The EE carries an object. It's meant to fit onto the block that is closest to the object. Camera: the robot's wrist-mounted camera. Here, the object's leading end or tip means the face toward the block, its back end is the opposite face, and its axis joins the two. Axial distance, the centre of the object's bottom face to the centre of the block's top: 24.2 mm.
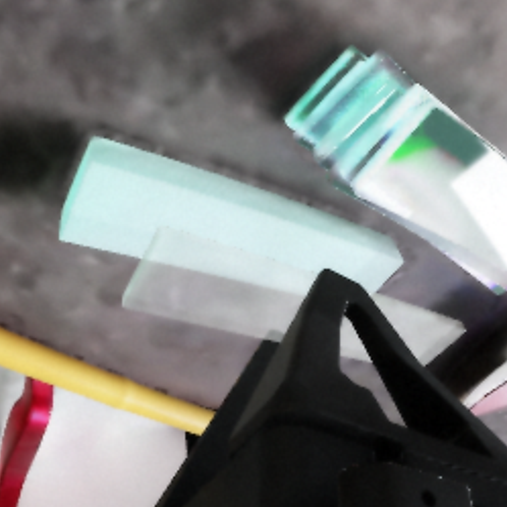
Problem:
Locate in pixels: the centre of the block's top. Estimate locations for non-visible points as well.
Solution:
(251,249)
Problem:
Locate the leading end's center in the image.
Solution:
(317,309)
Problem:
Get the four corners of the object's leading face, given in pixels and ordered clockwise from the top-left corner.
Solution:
(160,223), (461,321), (413,362), (122,295)
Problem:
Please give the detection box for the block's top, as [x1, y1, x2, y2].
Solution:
[57, 159, 406, 310]
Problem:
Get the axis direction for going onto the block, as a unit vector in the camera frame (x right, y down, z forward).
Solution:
[-0.29, -0.79, 0.54]
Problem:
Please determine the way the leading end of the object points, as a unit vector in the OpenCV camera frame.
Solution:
[-0.24, -0.79, 0.57]
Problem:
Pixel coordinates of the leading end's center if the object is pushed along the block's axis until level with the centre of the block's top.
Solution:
(297,256)
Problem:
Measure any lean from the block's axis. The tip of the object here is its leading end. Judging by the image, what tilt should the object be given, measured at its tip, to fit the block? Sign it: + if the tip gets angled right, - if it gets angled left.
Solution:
-2°
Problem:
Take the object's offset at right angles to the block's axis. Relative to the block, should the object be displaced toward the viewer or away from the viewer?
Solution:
Toward the viewer
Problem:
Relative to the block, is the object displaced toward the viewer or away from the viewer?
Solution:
Away from the viewer
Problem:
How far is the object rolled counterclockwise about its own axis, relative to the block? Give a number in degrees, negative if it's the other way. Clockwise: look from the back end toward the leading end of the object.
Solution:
0
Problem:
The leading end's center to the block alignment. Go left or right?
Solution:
Left
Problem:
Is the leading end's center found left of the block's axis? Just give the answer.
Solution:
No
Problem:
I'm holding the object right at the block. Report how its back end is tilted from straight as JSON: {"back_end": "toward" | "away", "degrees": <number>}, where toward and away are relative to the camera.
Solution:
{"back_end": "toward", "degrees": 2}
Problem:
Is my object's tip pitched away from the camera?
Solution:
Yes.
